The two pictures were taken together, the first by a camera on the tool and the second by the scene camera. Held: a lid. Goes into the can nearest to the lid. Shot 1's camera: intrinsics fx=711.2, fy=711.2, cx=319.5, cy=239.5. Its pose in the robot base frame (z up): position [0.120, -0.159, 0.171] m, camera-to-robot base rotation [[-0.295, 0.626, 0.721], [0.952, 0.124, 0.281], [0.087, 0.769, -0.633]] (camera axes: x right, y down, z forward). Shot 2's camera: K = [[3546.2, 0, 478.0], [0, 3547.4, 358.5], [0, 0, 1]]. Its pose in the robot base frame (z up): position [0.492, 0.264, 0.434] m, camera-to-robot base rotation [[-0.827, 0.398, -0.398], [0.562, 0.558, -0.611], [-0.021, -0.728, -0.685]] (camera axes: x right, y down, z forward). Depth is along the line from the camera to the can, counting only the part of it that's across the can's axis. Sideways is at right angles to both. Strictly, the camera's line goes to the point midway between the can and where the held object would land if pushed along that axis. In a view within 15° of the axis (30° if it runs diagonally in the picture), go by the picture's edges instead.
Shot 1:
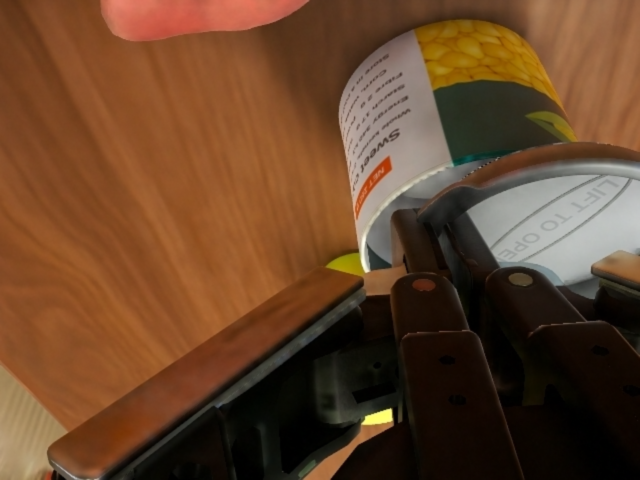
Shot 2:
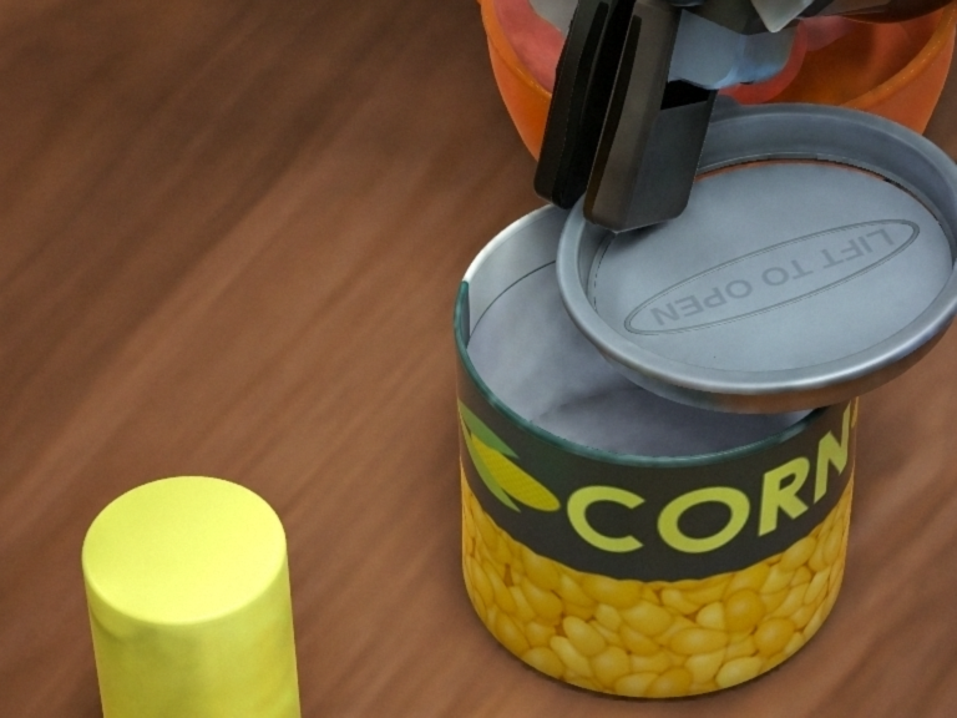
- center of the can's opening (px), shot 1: (481, 241)
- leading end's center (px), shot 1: (547, 223)
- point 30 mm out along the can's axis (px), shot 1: (510, 337)
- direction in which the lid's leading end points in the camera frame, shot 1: [0.02, -0.81, 0.59]
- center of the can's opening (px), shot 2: (658, 317)
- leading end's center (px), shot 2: (772, 284)
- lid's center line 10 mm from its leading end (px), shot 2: (767, 236)
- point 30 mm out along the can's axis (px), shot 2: (661, 171)
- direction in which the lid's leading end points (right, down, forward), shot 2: [0.14, 0.74, 0.66]
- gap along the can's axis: 5.3 mm
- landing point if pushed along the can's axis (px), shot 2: (771, 310)
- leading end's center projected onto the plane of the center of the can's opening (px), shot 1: (541, 207)
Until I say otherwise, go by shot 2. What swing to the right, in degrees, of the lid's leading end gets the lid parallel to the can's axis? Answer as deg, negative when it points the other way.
-6.7
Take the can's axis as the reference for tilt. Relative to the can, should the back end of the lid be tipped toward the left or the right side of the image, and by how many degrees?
Toward the right side, 6.7 degrees
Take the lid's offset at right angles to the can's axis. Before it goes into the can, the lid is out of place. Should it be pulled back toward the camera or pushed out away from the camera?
Pulled back
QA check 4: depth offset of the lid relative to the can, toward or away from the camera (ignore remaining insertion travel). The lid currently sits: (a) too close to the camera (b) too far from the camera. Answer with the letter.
b
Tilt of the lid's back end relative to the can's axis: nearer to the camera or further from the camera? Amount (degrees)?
0.8 degrees further
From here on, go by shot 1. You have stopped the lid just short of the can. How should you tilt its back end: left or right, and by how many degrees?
Right, 6.7°
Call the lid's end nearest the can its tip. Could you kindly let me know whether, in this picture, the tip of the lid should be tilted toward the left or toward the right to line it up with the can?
The tip should be tilted toward the left.
